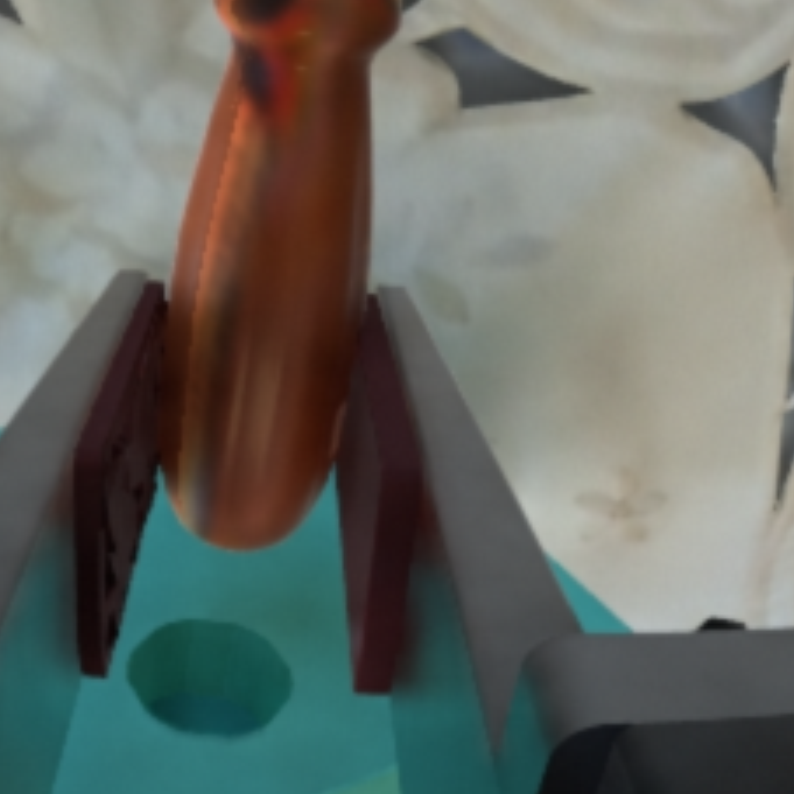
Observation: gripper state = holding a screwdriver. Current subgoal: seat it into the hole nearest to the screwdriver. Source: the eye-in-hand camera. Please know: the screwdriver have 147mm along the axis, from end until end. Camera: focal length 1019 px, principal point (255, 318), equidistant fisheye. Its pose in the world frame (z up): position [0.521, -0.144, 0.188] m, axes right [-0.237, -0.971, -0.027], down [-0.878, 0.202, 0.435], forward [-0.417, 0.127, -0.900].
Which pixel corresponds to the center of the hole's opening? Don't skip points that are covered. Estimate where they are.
(210, 674)
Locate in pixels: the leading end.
(235, 523)
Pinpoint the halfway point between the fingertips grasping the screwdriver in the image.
(257, 374)
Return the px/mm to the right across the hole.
7.6
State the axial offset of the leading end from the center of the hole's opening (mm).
25.8 mm
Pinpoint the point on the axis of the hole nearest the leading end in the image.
(234, 523)
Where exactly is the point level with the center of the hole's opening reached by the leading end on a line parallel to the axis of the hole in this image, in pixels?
(211, 674)
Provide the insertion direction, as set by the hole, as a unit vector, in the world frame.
[-0.93, 0.37, 0.00]
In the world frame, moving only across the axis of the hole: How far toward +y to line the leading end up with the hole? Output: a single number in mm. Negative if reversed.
0.1
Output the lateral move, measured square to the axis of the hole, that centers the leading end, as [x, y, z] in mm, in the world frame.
[0.1, 0.1, 0.0]
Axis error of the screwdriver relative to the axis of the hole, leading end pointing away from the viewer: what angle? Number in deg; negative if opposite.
4.5
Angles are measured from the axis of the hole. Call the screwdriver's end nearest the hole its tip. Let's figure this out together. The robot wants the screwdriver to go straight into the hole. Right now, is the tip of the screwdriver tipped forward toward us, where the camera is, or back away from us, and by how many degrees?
Back away from us, 4.5 degrees.
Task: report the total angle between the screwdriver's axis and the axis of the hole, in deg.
4.5 degrees
